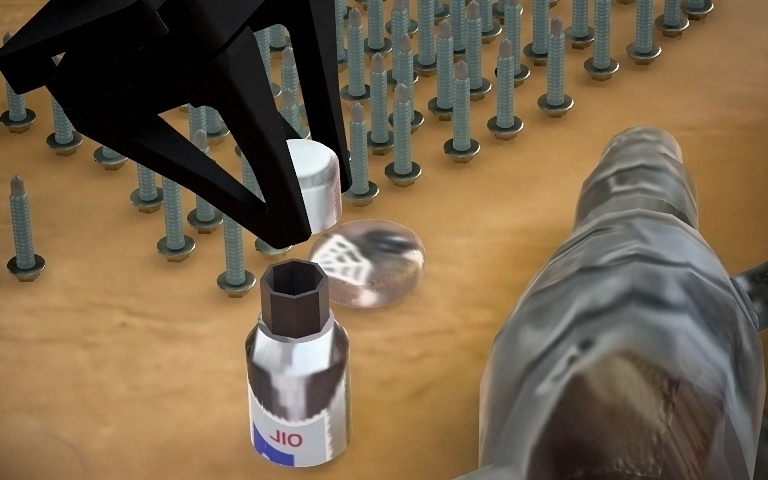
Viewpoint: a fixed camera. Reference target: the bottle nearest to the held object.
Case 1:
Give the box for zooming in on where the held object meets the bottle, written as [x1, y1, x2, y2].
[150, 110, 400, 360]
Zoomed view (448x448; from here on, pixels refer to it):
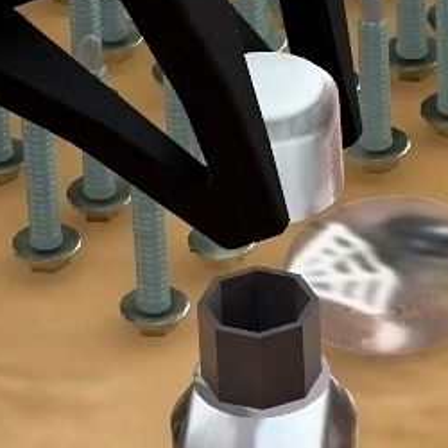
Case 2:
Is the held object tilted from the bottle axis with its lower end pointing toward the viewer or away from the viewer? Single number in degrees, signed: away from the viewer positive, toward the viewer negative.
0
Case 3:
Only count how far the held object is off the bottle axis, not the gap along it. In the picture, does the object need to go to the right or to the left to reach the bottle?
It needs to go to the left.
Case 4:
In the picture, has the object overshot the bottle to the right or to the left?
It has overshot to the right.
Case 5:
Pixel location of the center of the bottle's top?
[258, 301]
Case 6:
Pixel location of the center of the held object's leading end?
[267, 182]
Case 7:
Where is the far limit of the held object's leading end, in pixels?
[265, 138]
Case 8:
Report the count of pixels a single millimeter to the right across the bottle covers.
5.6
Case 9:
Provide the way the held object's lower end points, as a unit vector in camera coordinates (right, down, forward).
[0.02, 0.81, 0.59]
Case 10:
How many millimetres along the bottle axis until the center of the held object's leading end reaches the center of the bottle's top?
26 mm
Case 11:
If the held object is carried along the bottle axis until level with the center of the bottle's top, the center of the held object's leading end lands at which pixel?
[273, 302]
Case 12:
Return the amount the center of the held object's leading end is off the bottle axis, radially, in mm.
3 mm
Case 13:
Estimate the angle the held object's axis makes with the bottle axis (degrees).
0°
